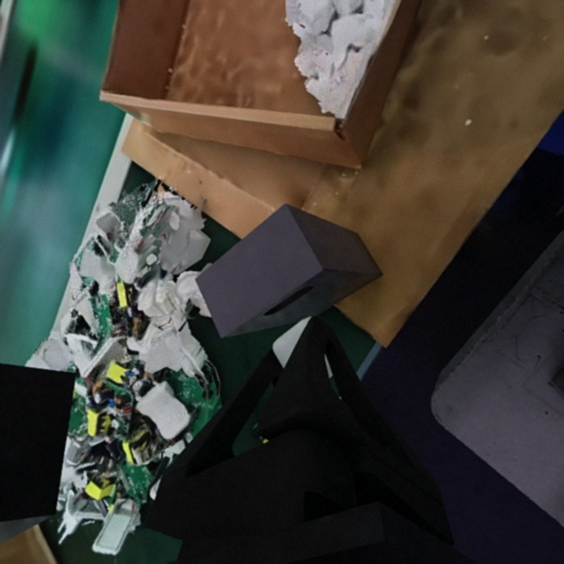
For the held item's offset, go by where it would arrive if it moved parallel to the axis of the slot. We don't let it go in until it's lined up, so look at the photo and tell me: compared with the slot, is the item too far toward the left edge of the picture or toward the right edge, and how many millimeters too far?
Toward the left edge, 5 mm

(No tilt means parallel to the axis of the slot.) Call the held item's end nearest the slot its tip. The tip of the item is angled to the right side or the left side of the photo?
It is angled to the left side.
